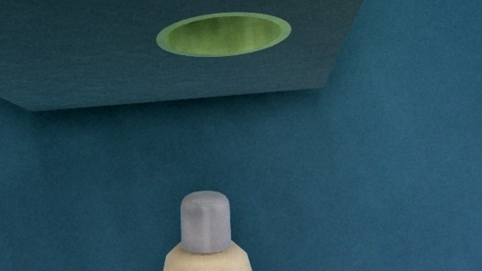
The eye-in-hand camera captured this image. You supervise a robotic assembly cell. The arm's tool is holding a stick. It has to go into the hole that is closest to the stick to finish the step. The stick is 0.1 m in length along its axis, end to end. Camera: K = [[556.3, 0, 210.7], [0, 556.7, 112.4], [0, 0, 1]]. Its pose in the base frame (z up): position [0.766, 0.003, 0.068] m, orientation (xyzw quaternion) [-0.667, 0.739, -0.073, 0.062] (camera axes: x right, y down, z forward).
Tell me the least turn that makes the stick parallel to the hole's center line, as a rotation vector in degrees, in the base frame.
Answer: [1, 14, 2]

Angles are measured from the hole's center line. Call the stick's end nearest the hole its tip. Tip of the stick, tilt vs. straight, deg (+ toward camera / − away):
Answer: 14°

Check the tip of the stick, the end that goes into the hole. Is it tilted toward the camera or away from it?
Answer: Toward the camera

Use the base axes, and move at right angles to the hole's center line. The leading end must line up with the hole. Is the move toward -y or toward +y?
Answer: -y

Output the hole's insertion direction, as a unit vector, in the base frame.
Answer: [1.00, -0.04, 0.00]

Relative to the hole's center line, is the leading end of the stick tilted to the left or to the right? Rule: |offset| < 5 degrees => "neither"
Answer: neither

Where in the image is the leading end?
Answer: (204, 193)

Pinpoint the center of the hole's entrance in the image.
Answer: (223, 37)

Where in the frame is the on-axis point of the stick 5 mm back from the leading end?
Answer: (205, 232)

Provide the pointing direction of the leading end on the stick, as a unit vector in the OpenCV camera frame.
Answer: [-0.03, -1.00, -0.06]

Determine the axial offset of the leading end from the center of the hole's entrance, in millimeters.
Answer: 20.5 mm

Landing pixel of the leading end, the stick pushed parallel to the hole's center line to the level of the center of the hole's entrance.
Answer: (195, 38)

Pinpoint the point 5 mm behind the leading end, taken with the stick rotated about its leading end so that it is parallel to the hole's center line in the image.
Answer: (207, 233)
